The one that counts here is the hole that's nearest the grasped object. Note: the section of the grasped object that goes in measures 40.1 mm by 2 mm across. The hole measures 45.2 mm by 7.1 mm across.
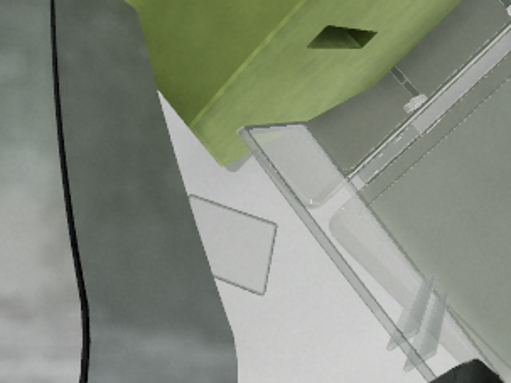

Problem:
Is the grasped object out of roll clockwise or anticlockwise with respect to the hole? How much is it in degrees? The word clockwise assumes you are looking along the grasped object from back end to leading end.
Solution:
Clockwise, 6 deg
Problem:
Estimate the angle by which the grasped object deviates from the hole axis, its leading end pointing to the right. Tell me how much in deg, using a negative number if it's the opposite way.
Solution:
4
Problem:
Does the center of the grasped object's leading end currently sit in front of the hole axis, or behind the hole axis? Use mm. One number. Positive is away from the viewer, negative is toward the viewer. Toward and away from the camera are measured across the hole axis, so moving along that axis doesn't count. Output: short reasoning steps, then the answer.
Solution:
Leading end at (275, 125), hole at (346, 38)
Gap along the axis ≈ 7.2 mm
Pushed straight in, it lands at (255, 102)
Its miss has a component of 14.5 px toward the viewer
Scale that way ≈ 0.97 px/mm
Offset = 14.5 / 0.97 = 14.9 mm
So: -14.9
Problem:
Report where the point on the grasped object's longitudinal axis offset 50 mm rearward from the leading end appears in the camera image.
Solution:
(410, 302)
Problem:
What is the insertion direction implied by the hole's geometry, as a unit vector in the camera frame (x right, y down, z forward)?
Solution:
[-0.66, -0.74, 0.10]
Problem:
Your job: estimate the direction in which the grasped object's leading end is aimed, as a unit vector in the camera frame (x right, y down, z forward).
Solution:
[-0.60, -0.79, 0.11]
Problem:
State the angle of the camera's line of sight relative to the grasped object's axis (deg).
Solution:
79 deg
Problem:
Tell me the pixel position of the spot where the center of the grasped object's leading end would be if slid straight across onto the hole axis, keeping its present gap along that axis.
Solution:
(366, 59)
